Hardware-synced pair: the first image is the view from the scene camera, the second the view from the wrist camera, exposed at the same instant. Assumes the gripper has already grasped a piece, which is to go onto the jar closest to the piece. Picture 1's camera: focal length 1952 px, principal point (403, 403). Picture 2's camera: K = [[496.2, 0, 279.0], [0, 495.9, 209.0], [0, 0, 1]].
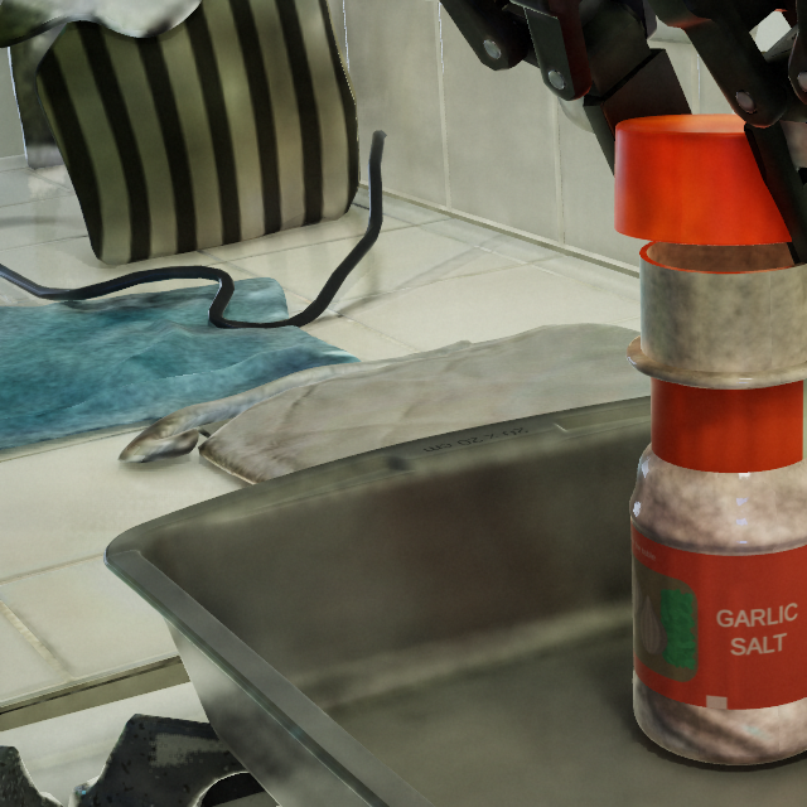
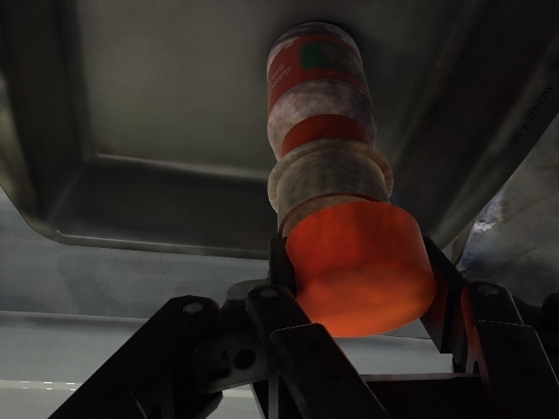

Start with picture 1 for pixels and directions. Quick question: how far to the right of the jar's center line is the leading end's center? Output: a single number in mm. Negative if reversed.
-2.8
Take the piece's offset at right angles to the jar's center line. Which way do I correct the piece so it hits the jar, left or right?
right
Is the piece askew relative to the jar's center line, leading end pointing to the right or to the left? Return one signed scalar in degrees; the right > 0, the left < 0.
-3
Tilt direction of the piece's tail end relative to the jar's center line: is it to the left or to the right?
right
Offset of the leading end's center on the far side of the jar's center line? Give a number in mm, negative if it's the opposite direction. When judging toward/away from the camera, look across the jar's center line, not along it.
3.6
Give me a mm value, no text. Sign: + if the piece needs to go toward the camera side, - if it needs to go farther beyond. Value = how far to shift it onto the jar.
3.6
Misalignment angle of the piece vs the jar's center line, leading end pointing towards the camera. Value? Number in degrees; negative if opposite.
5
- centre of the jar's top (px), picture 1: (731, 249)
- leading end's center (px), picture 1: (717, 229)
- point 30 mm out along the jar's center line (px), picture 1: (728, 107)
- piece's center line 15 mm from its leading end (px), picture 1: (719, 158)
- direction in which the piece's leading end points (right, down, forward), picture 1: [0.01, 0.97, 0.23]
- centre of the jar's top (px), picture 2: (336, 235)
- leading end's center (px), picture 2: (351, 244)
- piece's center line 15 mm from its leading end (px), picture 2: (359, 284)
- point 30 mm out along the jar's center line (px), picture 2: (348, 313)
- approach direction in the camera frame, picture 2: [-0.03, -0.70, 0.71]
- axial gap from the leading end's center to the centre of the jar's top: 3.4 mm
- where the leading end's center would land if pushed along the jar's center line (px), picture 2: (350, 236)
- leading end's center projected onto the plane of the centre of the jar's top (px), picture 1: (717, 245)
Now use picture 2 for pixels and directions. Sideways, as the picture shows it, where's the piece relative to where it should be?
Too far right
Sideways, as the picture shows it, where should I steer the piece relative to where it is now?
Further left
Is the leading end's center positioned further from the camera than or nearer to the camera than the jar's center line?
further
